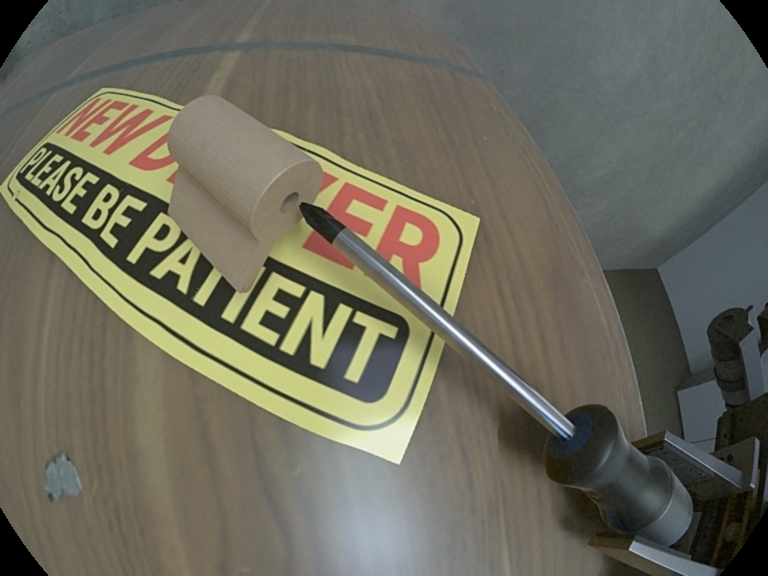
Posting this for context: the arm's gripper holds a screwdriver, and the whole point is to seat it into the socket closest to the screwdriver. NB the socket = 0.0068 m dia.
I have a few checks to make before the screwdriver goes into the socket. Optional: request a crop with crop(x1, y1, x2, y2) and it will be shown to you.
crop(270, 160, 380, 270)
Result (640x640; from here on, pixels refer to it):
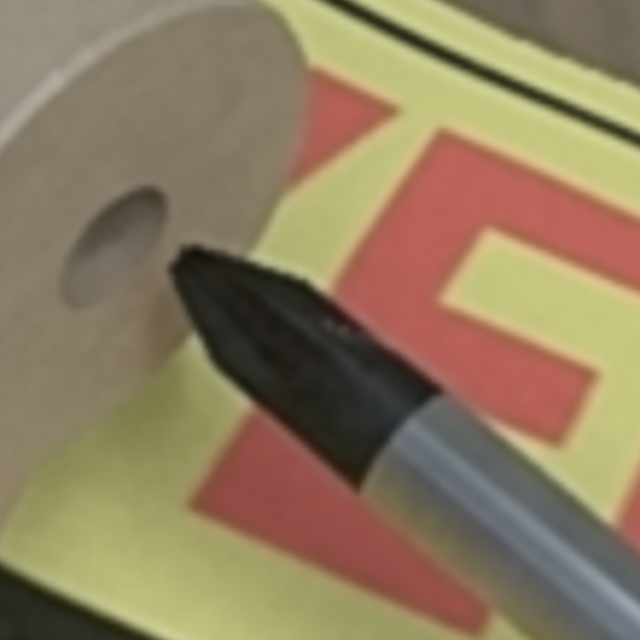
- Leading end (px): (181, 256)
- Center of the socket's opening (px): (114, 249)
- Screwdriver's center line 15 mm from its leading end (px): (424, 461)
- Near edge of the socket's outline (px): (85, 227)
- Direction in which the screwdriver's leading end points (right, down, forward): [-0.76, -0.65, 0.03]
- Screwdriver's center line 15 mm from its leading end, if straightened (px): (424, 453)
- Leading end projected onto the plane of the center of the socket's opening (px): (143, 226)

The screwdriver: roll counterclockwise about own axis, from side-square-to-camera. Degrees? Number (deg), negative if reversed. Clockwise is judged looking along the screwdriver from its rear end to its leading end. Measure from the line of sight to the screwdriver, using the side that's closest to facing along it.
20

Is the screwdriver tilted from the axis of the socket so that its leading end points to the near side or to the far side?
Near side

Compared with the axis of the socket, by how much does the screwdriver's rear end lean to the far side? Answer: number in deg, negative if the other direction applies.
3

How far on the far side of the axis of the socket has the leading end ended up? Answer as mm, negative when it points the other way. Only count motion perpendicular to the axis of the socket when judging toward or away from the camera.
0.8
